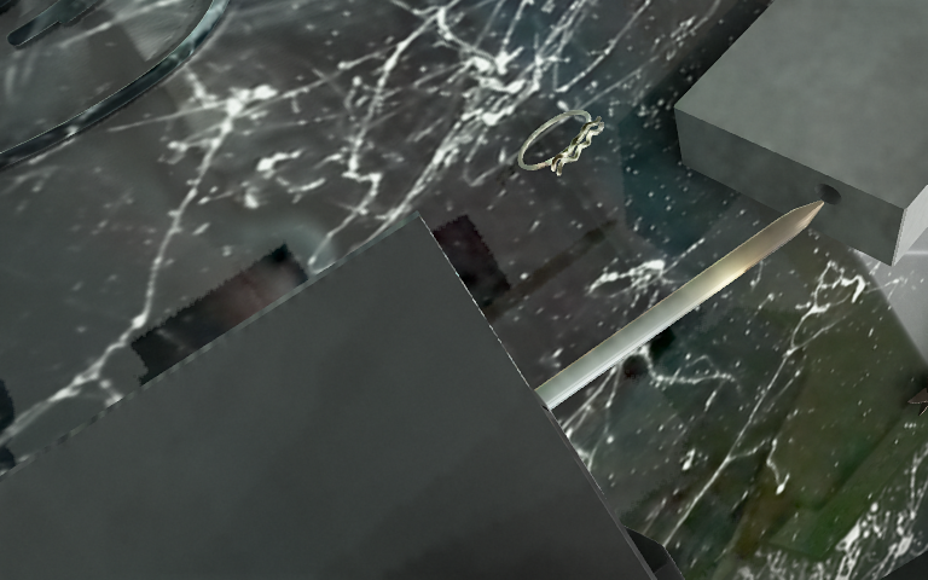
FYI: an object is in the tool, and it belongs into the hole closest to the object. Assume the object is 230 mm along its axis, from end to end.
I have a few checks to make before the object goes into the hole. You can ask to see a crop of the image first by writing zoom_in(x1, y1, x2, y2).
zoom_in(730, 140, 920, 330)
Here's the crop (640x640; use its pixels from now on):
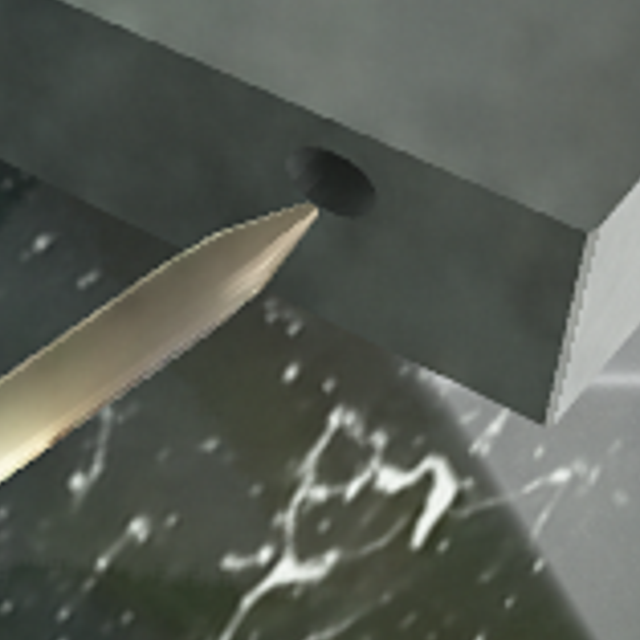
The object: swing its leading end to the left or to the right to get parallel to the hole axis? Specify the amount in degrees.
12 deg left
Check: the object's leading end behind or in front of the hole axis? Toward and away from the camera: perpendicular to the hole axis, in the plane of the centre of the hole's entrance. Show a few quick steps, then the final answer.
Leading end at (311,209), hole at (331,182)
Gap along the axis ≈ 5.3 mm
Pushed straight in, it lands at (363,151)
Its miss has a component of 44.6 px toward the viewer
Scale that way ≈ 8.92 px/mm
Offset = 44.6 / 8.92 = 5.0 mm
Answer: In front
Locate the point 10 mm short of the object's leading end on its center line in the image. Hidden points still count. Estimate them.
(189,296)
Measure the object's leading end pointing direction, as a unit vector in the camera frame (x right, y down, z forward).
[0.82, -0.55, 0.14]
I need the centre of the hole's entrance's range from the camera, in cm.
18.5 cm
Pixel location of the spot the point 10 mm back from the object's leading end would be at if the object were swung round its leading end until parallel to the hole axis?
(212,321)
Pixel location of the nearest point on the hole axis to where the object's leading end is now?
(281,239)
